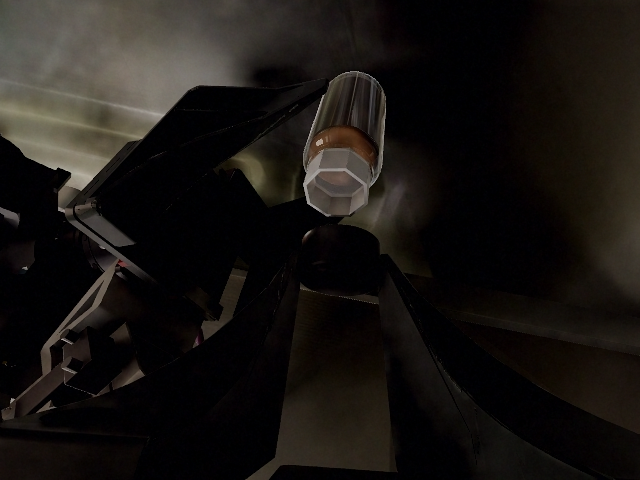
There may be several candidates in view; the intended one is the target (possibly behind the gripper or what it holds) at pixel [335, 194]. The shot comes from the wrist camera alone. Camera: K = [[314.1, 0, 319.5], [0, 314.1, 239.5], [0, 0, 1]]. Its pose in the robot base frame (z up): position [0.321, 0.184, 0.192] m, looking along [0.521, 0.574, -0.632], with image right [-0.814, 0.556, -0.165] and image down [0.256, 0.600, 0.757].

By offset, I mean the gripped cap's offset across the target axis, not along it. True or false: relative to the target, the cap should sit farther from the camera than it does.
False

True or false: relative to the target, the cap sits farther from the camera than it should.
True

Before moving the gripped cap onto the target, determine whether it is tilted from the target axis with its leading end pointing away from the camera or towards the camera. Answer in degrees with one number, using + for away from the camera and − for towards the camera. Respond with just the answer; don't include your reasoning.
-9

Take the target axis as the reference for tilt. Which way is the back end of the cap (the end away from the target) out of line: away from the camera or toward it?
Away from the camera

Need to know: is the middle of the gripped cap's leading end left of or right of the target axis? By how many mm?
right, 6.5 mm

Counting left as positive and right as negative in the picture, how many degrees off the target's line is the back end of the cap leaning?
-4°

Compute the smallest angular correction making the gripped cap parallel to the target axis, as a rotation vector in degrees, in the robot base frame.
[10, -2, 0]

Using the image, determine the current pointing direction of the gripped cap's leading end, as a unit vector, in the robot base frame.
[-0.04, -0.17, -0.98]

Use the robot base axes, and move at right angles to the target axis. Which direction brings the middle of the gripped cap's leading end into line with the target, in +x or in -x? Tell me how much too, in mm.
-x, 5.4 mm

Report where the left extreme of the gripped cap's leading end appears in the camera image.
[302, 241]

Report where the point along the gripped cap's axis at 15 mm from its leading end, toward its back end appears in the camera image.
[338, 274]

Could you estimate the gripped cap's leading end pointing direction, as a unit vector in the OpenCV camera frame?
[0.10, -0.86, 0.51]

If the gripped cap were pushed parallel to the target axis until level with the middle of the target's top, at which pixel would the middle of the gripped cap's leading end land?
[344, 221]

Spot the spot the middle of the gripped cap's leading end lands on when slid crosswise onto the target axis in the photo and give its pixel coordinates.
[331, 218]
